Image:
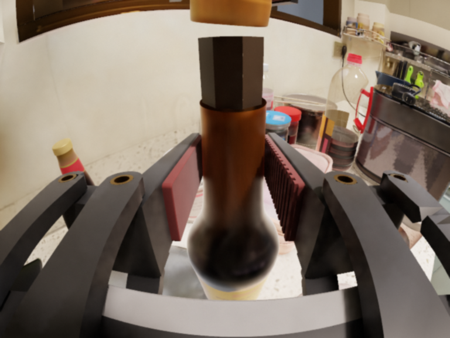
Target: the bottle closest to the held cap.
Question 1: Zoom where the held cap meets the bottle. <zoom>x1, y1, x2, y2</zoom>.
<zoom>160, 0, 280, 120</zoom>
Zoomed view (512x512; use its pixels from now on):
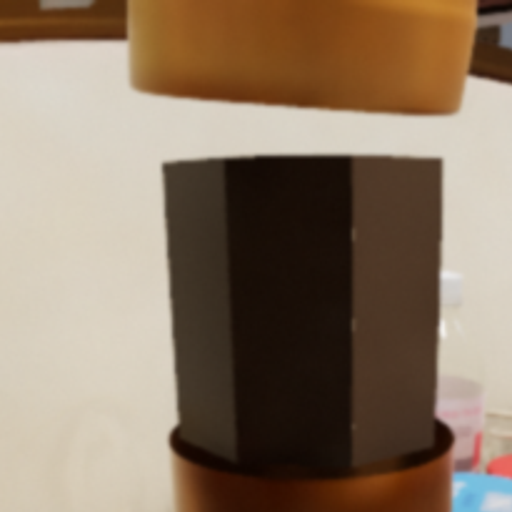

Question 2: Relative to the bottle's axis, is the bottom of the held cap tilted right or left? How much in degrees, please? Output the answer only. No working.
Left, 6 degrees

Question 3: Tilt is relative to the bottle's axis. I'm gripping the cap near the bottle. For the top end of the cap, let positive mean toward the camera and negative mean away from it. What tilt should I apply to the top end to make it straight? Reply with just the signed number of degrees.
-10

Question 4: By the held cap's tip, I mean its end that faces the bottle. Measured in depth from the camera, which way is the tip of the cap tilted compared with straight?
Away from the camera

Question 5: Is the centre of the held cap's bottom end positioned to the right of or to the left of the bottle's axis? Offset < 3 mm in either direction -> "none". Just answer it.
none
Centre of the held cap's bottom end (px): [294, 92]
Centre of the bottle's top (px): [306, 155]
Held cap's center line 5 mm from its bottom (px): [298, 46]
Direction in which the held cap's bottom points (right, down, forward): [-0.07, 0.69, 0.72]
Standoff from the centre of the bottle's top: 6.9 mm
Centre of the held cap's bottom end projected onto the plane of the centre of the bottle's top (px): [296, 156]
